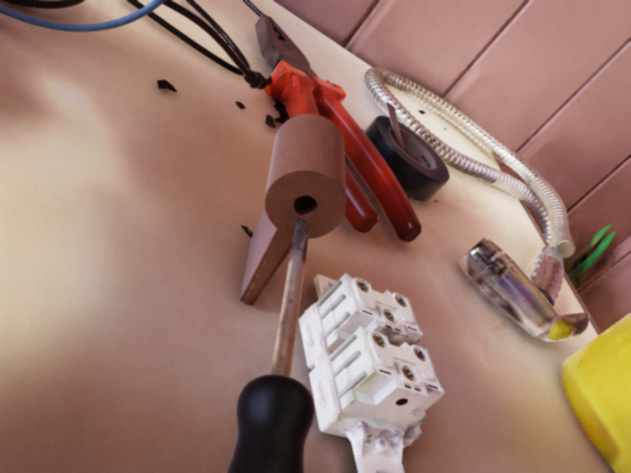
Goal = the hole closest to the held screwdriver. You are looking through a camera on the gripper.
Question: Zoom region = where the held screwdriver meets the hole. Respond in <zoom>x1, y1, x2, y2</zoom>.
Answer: <zoom>250, 200, 370, 320</zoom>
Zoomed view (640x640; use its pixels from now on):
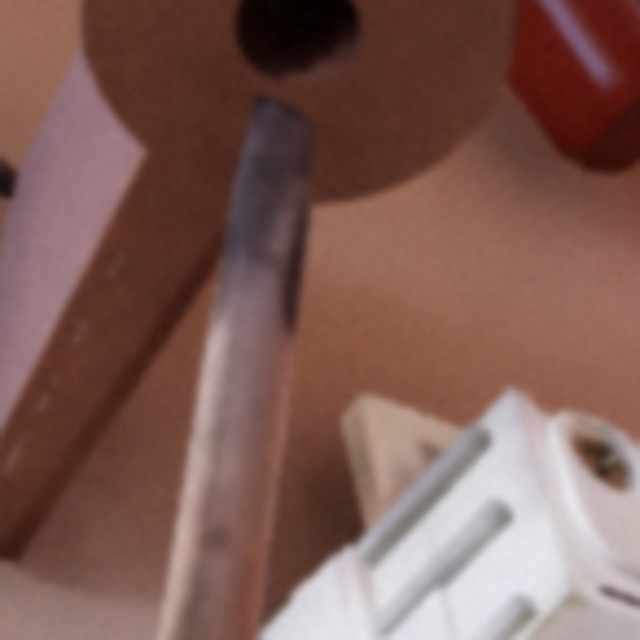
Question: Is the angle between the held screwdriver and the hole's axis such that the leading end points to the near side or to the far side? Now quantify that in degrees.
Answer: 7 deg to the near side
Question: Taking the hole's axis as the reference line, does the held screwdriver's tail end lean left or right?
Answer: Left
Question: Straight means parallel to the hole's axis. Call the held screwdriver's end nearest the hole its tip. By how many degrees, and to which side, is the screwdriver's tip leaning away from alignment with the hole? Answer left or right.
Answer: 3 degrees, right
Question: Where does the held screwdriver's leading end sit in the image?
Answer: [286, 109]
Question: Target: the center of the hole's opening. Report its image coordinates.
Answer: [297, 29]
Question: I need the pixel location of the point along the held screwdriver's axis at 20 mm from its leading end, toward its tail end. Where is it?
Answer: [251, 343]
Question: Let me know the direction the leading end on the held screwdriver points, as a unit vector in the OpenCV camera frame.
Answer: [0.08, -0.66, 0.75]
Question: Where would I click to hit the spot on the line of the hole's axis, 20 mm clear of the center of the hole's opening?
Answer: [285, 218]
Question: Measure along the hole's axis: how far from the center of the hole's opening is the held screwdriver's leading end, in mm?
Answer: 8.2 mm
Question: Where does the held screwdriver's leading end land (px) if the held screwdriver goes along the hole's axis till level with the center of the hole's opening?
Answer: [291, 35]
